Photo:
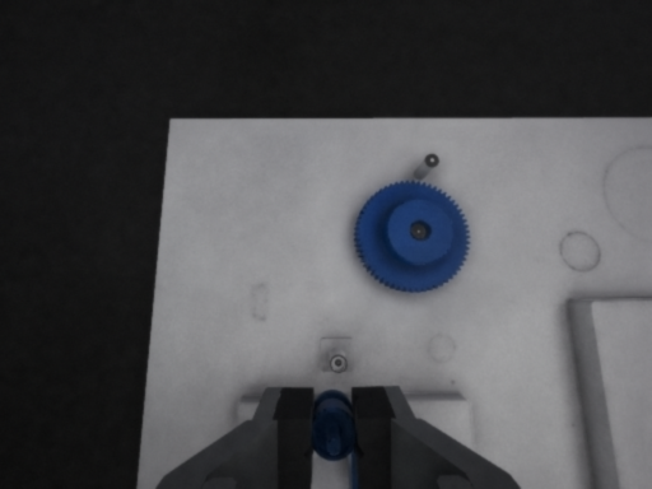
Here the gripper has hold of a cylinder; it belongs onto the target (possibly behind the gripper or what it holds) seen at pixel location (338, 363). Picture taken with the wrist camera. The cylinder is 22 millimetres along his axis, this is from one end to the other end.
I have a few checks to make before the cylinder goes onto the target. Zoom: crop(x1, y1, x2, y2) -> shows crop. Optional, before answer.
crop(250, 309, 430, 489)
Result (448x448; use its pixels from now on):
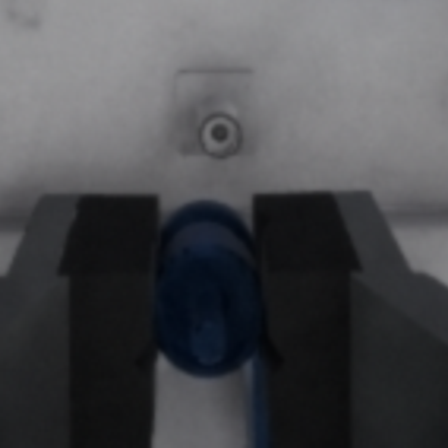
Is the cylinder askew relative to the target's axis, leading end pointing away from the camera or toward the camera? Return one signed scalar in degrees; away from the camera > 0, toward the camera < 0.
5.6
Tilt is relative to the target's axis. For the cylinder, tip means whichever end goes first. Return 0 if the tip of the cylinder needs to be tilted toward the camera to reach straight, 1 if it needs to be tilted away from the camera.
0
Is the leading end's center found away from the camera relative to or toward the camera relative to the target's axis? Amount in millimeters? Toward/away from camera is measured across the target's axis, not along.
away, 4.5 mm
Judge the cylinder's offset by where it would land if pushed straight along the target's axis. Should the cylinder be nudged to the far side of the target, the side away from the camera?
No
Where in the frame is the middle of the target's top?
(220, 136)
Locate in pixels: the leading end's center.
(204, 257)
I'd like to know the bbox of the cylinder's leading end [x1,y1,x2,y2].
[151, 198, 257, 318]
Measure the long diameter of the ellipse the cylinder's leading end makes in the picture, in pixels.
120 px
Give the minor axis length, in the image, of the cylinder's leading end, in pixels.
105 px
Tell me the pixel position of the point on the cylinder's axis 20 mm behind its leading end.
(207, 332)
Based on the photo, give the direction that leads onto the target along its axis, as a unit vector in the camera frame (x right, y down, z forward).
[-0.01, 0.15, 0.99]
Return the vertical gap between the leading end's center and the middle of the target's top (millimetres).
35.5 mm
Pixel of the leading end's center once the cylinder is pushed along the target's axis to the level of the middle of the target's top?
(198, 164)
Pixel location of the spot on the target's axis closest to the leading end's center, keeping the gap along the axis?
(235, 216)
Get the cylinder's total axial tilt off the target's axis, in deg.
5.6°
